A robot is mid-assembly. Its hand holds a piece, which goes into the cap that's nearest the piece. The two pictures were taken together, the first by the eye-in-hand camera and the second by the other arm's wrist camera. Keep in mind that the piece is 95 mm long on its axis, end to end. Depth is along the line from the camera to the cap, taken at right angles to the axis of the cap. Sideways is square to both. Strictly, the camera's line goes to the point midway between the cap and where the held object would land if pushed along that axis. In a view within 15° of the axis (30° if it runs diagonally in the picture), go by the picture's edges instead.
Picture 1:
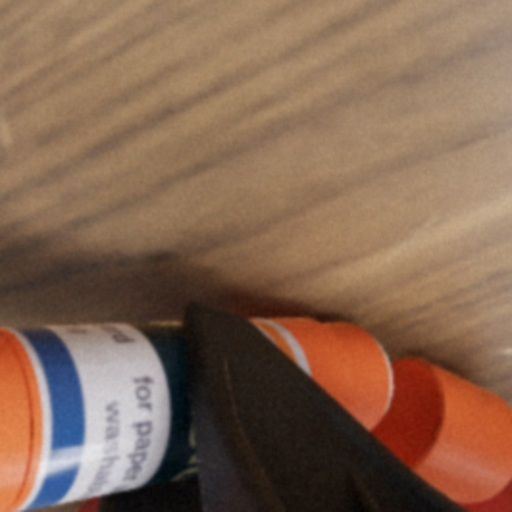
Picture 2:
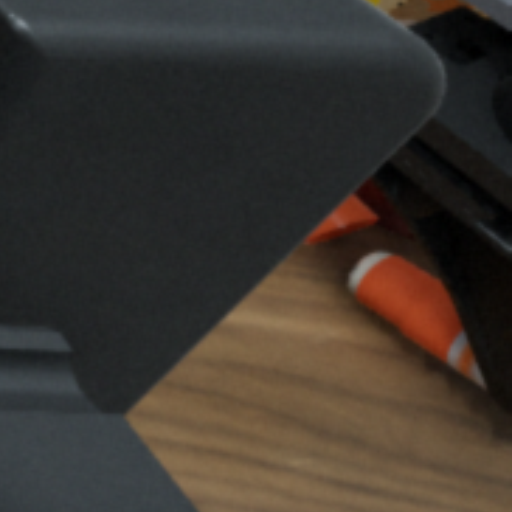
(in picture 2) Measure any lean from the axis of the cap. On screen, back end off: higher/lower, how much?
Higher, 19.2°
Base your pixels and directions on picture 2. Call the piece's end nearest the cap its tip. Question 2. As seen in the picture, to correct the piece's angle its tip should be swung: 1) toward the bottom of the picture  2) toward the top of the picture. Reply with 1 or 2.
2
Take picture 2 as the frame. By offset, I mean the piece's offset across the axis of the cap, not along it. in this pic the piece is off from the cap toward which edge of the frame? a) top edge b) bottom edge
b
